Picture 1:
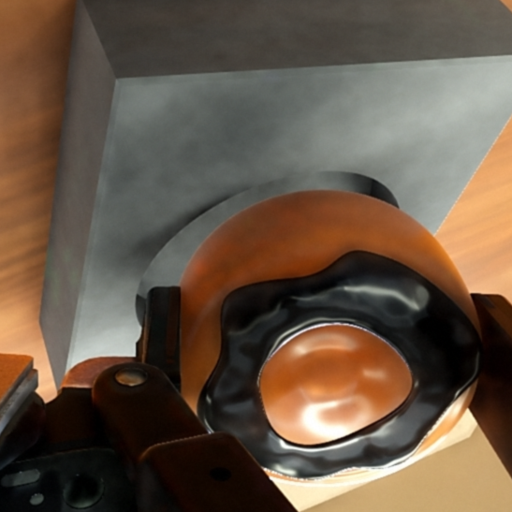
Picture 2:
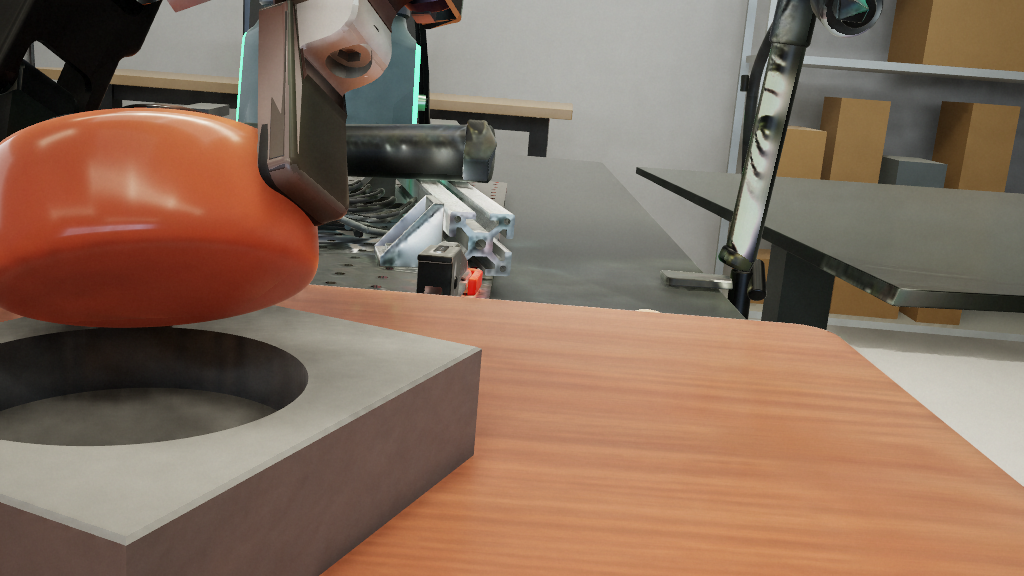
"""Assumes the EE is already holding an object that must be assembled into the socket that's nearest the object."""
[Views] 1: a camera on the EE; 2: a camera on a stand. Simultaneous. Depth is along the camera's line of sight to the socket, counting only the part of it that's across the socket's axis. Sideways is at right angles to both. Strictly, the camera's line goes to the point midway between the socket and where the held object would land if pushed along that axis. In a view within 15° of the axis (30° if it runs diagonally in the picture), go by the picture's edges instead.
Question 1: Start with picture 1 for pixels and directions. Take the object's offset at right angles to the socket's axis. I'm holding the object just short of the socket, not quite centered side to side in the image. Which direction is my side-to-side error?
Rightward.
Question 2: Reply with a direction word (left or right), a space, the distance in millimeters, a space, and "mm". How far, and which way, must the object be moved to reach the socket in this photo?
left 5 mm
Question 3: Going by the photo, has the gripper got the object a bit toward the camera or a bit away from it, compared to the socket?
A bit toward the camera, 4 mm.
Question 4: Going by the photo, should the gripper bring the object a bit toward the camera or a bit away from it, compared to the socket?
A bit away from the camera, 4 mm.
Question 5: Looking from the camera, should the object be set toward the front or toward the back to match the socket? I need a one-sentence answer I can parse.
It should be set toward the back.
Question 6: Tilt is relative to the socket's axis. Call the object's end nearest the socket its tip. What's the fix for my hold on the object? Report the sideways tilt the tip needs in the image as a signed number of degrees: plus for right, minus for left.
-9°
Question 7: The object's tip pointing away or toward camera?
away
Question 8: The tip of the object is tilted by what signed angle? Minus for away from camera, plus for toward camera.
-30°
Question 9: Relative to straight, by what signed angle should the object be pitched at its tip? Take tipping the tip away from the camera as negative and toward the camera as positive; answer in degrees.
+30°
